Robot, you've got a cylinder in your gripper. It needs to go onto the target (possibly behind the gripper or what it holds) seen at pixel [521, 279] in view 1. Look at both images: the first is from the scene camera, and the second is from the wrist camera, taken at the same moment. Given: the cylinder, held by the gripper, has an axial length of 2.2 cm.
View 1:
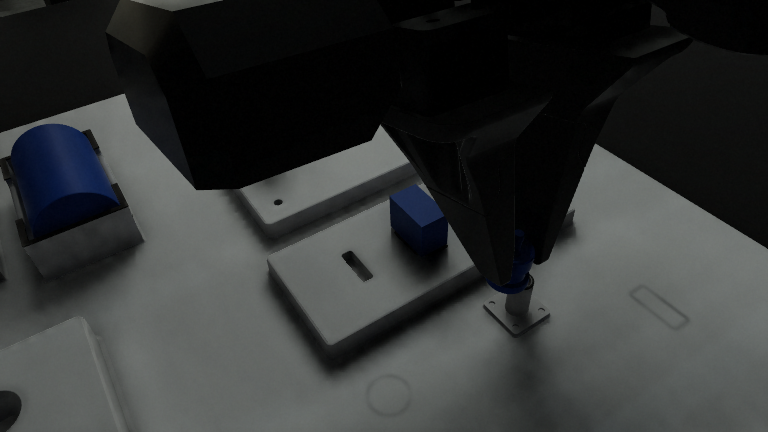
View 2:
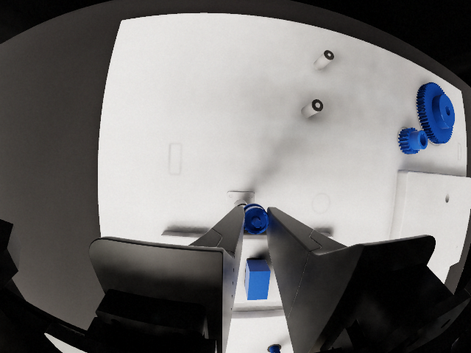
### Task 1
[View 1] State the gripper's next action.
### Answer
Tilt the cylinder's rear end 5° to the left, pivoting on its leading end. Move the cylinder 5.2 mm to the right and 2.9 mm further from the camera. Then push it straight on.
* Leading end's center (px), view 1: (506, 278)
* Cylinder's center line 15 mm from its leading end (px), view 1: (515, 248)
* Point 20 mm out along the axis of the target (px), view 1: (529, 238)
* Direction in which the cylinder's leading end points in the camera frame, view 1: [-0.04, 0.71, 0.70]
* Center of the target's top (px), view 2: (242, 210)
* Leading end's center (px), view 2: (253, 215)
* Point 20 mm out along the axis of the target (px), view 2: (246, 220)
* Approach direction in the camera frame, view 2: [-0.06, -0.06, 1.00]
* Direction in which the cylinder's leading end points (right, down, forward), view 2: [-0.02, 0.01, 1.00]
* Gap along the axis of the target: 2.6 mm
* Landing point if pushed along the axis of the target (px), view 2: (252, 214)
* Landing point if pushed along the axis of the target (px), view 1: (505, 283)

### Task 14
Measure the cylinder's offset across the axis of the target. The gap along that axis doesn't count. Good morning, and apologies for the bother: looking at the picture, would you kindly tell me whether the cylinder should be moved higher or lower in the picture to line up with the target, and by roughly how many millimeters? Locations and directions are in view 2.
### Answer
Higher, by 2.4 mm

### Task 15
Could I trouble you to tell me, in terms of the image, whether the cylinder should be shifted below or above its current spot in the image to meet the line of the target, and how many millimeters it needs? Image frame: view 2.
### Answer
Above, 2.4 mm
